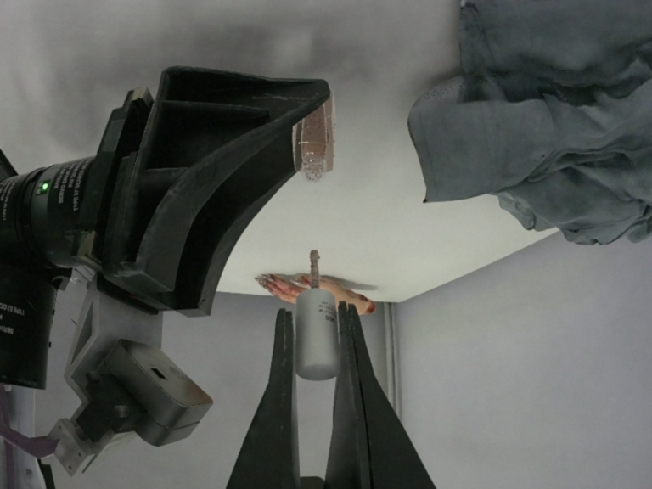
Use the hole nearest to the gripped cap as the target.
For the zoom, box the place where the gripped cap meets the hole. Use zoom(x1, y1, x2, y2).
zoom(180, 150, 360, 330)
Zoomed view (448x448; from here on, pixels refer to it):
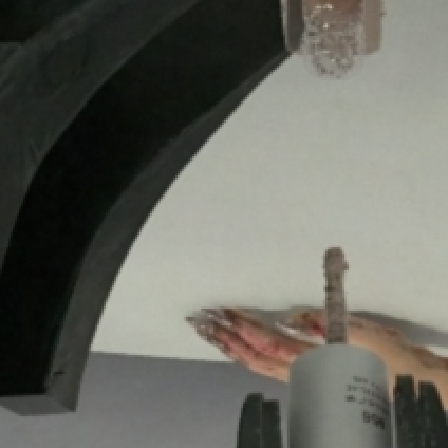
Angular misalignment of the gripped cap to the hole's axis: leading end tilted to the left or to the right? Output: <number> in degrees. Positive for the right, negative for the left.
-1
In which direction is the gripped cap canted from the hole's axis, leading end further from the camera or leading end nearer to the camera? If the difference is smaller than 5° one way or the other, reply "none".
Further
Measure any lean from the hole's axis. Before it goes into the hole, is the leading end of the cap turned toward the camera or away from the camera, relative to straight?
away
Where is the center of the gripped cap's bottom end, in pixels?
[334, 250]
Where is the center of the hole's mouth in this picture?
[333, 66]
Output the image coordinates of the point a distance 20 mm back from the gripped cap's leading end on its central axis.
[337, 344]
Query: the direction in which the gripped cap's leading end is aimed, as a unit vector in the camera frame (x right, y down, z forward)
[-0.05, -0.70, 0.71]
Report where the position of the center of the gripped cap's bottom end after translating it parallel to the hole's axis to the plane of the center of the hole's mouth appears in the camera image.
[332, 72]
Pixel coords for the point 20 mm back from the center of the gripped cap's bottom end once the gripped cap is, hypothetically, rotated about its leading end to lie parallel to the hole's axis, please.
[336, 367]
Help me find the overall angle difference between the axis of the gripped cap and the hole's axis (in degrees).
24°
